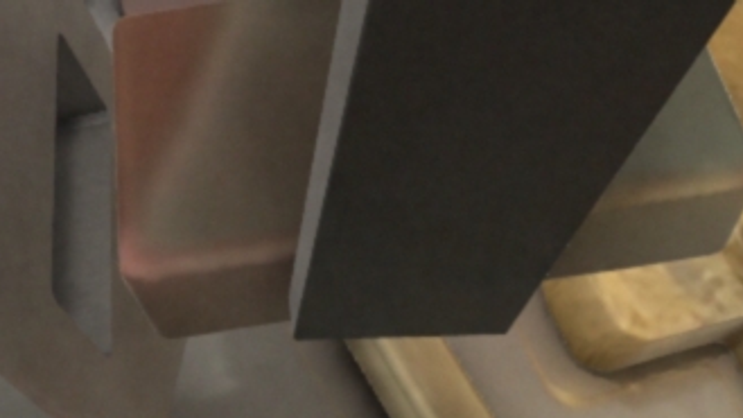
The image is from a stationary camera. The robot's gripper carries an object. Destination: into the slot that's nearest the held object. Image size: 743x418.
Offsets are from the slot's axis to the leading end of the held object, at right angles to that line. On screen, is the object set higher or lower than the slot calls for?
higher

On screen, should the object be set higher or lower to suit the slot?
lower

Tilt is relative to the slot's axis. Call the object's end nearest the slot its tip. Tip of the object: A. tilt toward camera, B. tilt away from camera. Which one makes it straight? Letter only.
B

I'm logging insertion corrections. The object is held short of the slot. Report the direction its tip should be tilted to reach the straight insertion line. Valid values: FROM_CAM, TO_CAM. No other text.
FROM_CAM

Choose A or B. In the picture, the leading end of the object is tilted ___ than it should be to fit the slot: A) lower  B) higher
B

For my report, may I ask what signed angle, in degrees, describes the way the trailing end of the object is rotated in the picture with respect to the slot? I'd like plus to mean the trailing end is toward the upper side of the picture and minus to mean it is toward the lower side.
-3°
